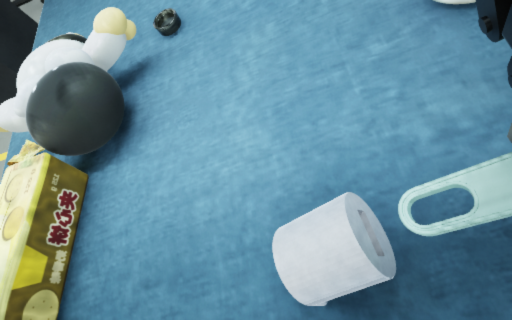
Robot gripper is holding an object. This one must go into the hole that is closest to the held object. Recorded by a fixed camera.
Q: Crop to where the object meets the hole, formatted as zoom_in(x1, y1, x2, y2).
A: zoom_in(252, 60, 512, 320)
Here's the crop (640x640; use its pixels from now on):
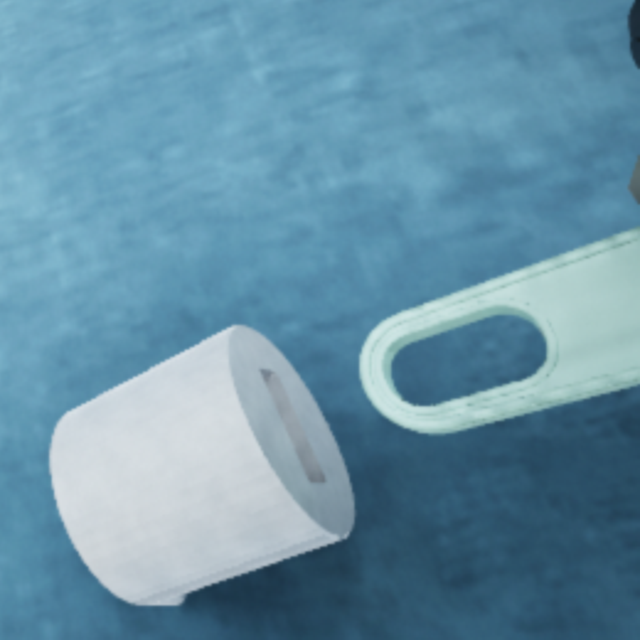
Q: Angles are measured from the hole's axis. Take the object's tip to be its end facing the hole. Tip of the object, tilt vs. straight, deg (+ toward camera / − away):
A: 3°
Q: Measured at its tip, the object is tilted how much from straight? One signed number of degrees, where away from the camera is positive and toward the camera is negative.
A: -3°
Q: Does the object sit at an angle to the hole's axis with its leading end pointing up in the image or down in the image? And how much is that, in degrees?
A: Up, 7°
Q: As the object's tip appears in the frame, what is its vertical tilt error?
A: Tip tilted up
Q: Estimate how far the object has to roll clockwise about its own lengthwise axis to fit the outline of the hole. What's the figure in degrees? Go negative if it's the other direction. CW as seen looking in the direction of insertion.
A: 0
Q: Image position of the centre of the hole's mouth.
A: (292,424)
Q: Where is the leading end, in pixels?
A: (367,389)
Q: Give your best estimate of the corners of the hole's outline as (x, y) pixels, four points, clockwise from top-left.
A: (258,367), (277,372), (327,483), (309,482)
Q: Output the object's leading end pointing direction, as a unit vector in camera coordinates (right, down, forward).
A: [-0.79, 0.39, 0.47]
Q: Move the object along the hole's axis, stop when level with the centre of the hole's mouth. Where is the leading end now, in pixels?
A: (291,422)
